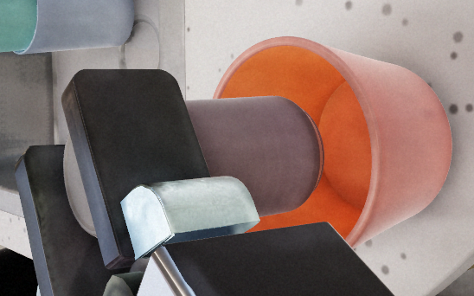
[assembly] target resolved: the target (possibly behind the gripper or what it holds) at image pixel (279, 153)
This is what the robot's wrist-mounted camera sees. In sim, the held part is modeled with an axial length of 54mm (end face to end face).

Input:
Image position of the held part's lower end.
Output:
(287, 152)

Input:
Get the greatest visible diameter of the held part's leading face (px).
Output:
103 px

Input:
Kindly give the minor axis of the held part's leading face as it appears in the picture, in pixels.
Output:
73 px

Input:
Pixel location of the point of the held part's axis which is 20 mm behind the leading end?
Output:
(222, 160)

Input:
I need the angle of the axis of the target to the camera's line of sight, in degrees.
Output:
44 degrees

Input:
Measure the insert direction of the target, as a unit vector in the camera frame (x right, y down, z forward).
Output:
[0.80, -0.07, 0.59]

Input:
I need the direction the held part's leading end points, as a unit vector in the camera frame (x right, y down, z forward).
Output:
[0.84, -0.08, 0.54]

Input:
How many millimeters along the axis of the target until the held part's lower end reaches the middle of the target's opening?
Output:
3 mm

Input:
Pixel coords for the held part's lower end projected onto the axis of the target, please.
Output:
(270, 155)

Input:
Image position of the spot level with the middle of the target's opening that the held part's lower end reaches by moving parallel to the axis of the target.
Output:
(296, 151)

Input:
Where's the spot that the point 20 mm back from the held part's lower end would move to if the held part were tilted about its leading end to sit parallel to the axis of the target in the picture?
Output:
(225, 159)

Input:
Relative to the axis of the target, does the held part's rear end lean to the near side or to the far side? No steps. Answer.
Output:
far side

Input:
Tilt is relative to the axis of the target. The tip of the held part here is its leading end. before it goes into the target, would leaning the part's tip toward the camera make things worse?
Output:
yes

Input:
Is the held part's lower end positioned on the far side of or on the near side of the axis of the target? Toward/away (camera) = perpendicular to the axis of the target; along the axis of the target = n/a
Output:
near side

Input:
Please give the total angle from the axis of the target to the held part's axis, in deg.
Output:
3 degrees
